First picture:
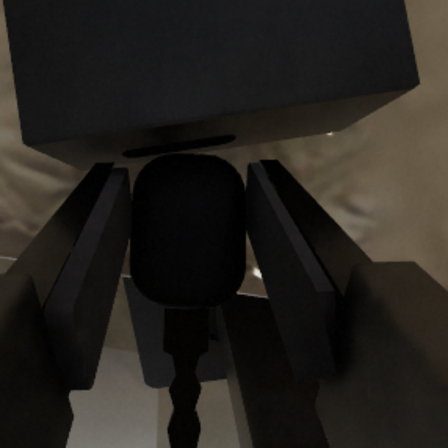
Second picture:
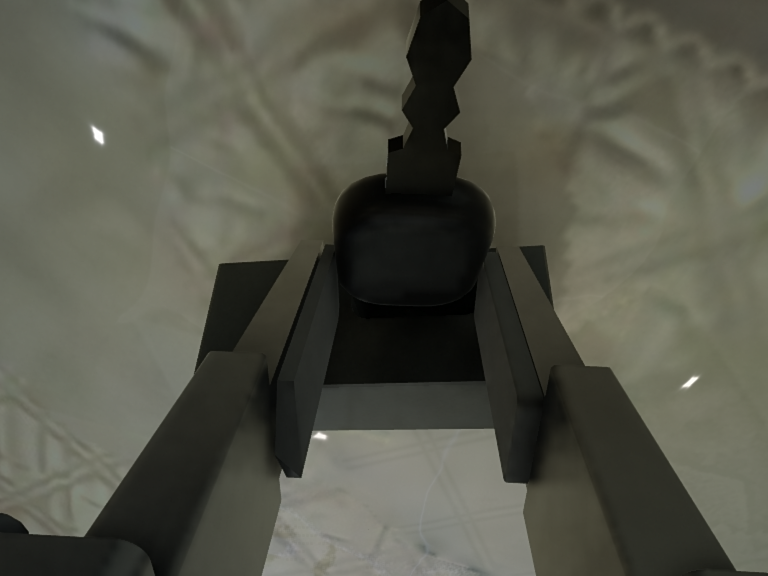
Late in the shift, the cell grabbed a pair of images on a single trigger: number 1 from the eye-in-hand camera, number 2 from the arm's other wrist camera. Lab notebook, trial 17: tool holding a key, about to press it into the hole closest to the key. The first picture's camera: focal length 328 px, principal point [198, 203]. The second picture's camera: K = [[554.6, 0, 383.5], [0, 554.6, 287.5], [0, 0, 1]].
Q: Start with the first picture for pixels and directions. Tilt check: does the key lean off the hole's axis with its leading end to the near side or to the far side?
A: Far side

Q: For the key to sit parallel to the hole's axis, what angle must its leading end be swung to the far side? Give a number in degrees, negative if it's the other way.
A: -6

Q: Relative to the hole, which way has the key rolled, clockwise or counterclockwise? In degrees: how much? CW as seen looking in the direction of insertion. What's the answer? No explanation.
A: 0°

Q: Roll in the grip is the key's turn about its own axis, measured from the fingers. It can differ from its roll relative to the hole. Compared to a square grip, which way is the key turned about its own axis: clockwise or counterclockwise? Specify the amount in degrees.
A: Counterclockwise, 1°

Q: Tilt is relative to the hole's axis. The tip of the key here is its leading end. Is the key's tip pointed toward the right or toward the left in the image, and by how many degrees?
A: Toward the right, 10°

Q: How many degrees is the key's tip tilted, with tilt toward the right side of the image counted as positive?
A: 10°
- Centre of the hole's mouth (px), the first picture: [179, 146]
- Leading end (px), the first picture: [190, 155]
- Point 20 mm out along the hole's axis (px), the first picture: [192, 227]
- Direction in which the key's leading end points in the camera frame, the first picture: [0.02, -0.99, 0.14]
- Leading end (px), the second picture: [403, 291]
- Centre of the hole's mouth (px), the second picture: [415, 296]
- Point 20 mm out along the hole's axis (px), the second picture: [405, 240]
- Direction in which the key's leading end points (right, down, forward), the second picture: [-0.04, 0.44, 0.90]
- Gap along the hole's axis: 0.0025 m
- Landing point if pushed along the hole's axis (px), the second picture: [404, 297]
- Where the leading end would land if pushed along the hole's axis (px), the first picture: [188, 145]
